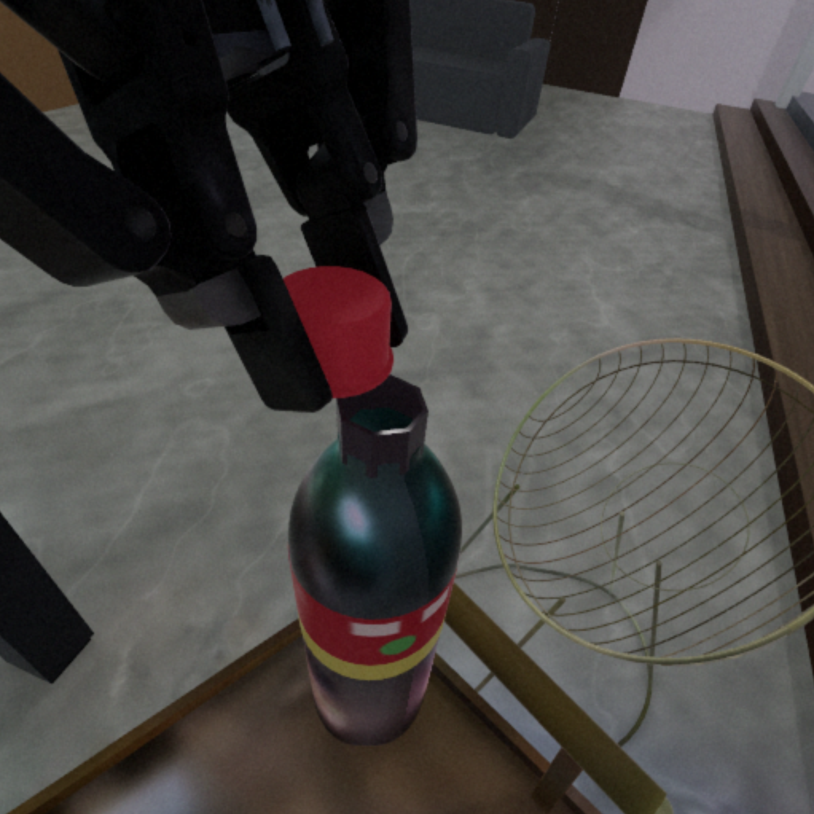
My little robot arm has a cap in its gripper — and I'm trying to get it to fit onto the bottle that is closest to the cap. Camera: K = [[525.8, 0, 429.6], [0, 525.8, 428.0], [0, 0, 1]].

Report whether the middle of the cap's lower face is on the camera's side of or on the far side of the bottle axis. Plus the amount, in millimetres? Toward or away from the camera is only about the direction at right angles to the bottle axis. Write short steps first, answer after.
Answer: Lower end at (334, 360), bottle at (381, 403)
Gap along the axis ≈ 7.6 mm
Pushed straight on, it lands at (335, 381)
Its miss has a component of 21.1 px away from the camera
Scale that way ≈ 2.28 px/mm
Offset = 21.1 / 2.28 = 9.3 mm
So: far side, 9.3 mm
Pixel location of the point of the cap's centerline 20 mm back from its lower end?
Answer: (331, 296)
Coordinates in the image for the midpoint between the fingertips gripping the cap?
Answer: (343, 372)
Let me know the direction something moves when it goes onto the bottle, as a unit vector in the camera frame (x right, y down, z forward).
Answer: [-0.09, 0.72, 0.69]
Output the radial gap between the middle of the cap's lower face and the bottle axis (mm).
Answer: 16.1 mm
